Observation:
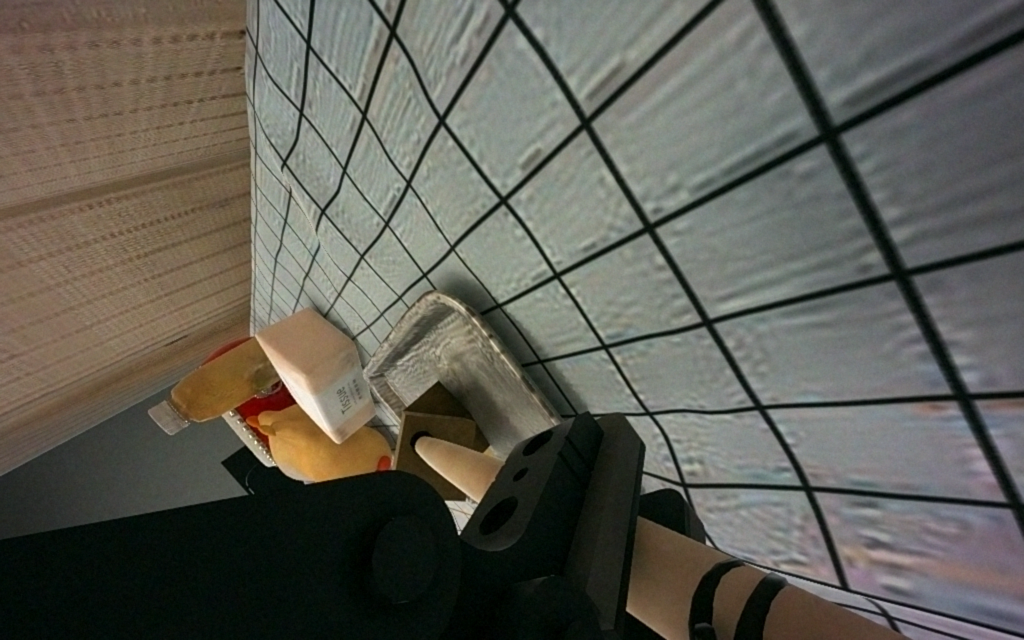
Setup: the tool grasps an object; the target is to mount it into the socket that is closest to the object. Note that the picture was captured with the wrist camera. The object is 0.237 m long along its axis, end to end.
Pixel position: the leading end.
(424, 445)

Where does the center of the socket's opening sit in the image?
(422, 443)

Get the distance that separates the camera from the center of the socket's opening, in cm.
25.9 cm

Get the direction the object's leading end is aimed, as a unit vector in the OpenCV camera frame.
[-0.37, 0.22, 0.90]

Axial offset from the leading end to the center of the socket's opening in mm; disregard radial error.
Hard to tell from nearly end-on: about 0 to 18 mm. A side view would help.

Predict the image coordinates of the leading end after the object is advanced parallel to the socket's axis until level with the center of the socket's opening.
(424, 445)

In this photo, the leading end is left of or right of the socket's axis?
right

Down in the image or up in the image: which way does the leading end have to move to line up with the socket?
up

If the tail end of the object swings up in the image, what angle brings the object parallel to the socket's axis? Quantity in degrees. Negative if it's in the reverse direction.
-3

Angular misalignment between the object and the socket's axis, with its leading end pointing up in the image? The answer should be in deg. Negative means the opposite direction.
-3

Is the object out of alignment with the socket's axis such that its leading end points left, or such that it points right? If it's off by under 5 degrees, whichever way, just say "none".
none

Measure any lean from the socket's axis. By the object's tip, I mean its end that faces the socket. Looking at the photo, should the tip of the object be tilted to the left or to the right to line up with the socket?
To the right.
